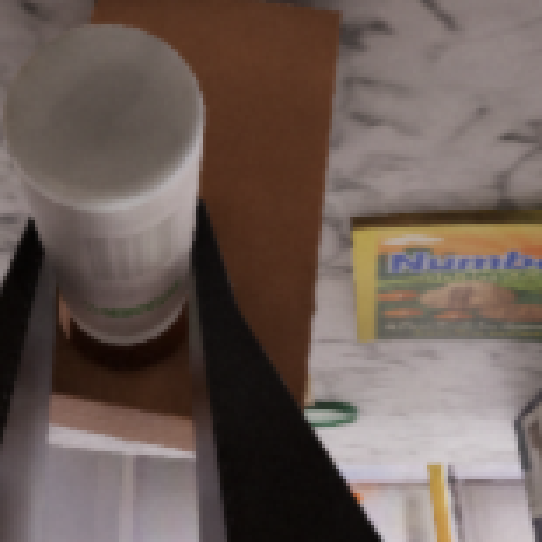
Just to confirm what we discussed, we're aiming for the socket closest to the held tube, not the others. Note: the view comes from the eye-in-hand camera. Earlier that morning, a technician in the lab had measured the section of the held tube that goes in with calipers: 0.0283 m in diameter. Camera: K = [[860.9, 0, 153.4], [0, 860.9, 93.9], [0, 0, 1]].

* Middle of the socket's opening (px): [127, 301]
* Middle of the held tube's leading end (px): [125, 280]
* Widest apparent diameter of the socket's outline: 137 px
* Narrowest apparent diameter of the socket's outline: 132 px
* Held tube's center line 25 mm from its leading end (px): [120, 242]
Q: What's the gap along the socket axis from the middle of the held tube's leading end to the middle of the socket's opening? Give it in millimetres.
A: Unclear at this size: probably 0 to 16 mm. A closer look would settle it.
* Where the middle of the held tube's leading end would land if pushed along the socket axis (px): [126, 289]
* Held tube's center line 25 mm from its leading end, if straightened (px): [118, 239]
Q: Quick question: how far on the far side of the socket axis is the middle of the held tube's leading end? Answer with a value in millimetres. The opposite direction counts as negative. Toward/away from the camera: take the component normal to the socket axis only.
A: 2.8
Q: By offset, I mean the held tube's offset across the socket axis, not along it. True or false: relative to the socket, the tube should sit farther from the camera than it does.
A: False
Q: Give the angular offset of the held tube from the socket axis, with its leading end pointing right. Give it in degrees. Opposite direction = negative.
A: -1
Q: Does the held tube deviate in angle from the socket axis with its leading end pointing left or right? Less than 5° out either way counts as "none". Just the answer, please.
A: none
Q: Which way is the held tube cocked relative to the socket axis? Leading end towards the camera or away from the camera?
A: Away
